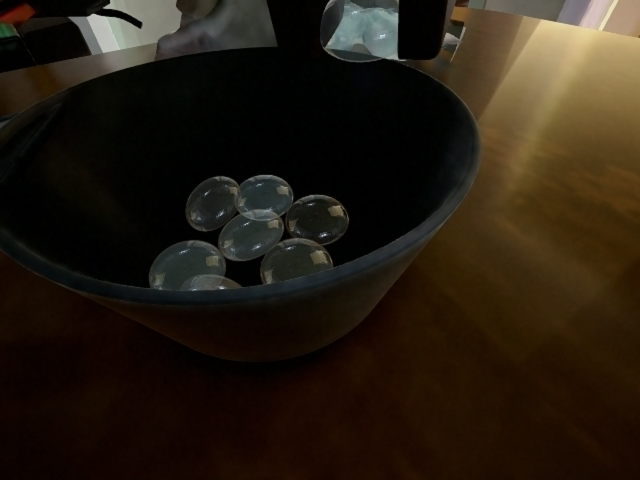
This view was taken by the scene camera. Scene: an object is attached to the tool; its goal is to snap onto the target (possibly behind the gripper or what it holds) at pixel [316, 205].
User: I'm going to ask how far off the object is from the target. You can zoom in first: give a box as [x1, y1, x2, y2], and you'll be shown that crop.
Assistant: [180, 0, 530, 350]
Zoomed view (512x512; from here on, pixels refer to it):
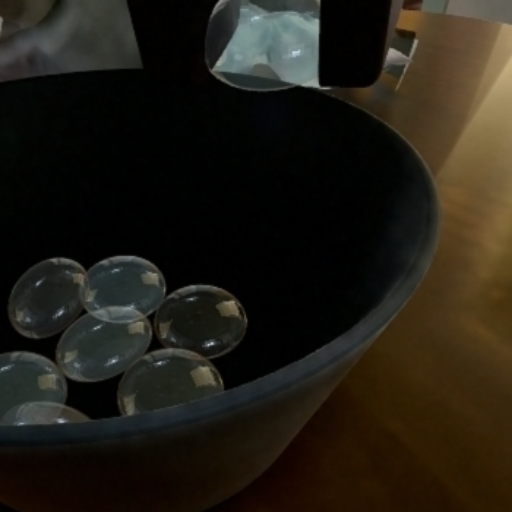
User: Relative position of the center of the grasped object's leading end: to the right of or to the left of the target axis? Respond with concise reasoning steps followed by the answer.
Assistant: Lower end at [275, 63], target at [199, 300]
Gap along the axis ≈ 41.0 mm
Pushed straight on, it lands at [255, 297]
Its miss has a component of 55.6 px to the right
Scale that way ≈ 5.05 px/mm
Offset = 55.6 / 5.05 = 11.0 mm
Answer: right
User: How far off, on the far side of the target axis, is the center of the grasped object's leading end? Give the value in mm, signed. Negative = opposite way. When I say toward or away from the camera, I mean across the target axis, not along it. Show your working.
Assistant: Lower end at [275, 63], target at [199, 300]
Gap along the axis ≈ 41.0 mm
Pushed straight on, it lands at [255, 297]
Its miss has a component of 4.6 px further from the camera
Scale that way ≈ 3.28 px/mm
Offset = 4.6 / 3.28 = 1.4 mm
Answer: +1.4
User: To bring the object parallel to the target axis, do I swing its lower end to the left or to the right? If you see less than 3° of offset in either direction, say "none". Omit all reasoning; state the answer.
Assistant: left
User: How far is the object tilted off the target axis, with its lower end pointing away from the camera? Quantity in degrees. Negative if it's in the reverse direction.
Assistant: +9
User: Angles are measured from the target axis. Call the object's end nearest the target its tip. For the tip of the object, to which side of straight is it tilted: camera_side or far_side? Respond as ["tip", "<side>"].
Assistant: ["tip", "far_side"]
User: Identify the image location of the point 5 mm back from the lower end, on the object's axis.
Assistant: [274, 21]
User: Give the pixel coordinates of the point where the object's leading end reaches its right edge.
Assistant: [344, 53]
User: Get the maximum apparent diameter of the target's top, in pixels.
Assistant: 58
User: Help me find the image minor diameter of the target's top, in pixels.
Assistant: 38
